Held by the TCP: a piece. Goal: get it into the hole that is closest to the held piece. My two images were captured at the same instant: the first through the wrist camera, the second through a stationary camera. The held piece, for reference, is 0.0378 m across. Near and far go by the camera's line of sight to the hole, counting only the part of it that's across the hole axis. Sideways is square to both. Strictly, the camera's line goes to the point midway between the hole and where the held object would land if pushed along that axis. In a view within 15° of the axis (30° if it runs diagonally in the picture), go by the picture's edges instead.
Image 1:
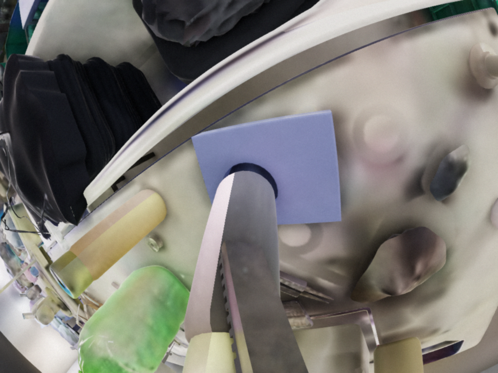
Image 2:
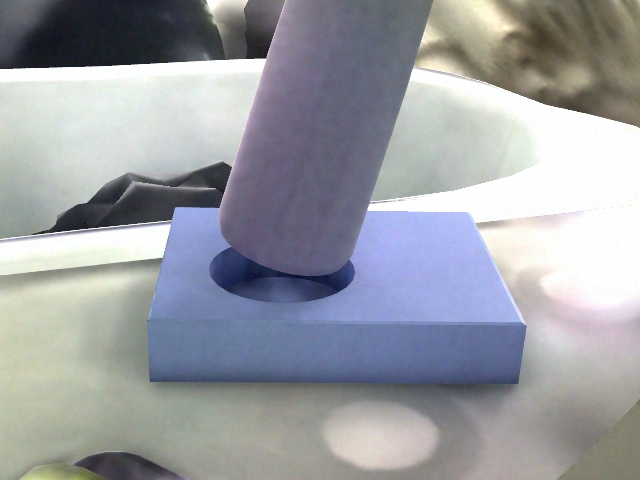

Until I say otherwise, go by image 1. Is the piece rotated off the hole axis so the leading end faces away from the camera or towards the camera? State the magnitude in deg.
away, 8°
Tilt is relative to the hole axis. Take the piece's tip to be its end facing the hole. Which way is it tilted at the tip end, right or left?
left
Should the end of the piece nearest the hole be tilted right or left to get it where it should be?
right
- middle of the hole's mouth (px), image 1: [249, 190]
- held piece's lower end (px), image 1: [245, 195]
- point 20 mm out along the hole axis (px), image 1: [239, 204]
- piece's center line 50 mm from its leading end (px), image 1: [240, 245]
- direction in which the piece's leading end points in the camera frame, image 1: [0.04, -0.43, 0.90]
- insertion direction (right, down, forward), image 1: [0.29, -0.41, 0.86]
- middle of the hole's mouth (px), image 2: [282, 268]
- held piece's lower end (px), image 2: [283, 241]
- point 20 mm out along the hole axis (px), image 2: [283, 201]
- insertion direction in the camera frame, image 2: [-0.04, 0.91, 0.41]
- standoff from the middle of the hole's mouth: 8.2 mm
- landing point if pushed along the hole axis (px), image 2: [282, 268]
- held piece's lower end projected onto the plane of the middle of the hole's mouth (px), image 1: [249, 190]
